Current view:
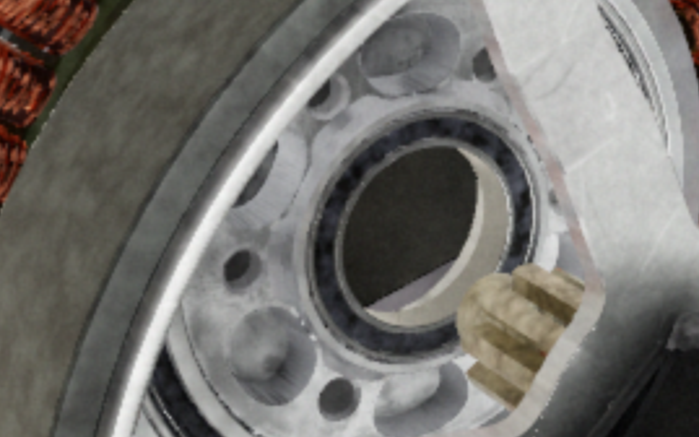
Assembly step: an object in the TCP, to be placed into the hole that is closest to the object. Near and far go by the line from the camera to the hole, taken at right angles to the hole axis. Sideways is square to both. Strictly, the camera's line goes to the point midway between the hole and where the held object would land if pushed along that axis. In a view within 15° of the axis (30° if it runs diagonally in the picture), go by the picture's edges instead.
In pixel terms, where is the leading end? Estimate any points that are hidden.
[491, 311]
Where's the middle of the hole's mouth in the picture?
[428, 237]
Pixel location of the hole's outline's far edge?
[493, 274]
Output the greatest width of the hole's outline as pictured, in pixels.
190 px
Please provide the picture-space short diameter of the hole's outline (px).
153 px
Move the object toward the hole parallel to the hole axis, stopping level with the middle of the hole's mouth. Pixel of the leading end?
[397, 257]
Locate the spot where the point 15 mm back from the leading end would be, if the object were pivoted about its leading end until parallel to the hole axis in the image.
[607, 377]
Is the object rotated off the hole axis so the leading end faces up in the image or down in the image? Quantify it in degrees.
Up, 1 deg
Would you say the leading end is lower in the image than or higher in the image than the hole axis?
Lower
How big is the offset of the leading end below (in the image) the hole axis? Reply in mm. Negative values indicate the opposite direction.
2.6
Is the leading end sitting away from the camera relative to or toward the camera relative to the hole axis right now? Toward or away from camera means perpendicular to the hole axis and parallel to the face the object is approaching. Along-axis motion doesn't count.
Toward
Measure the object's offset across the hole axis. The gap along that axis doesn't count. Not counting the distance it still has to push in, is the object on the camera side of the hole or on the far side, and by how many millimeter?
On the camera side, 1.6 mm.
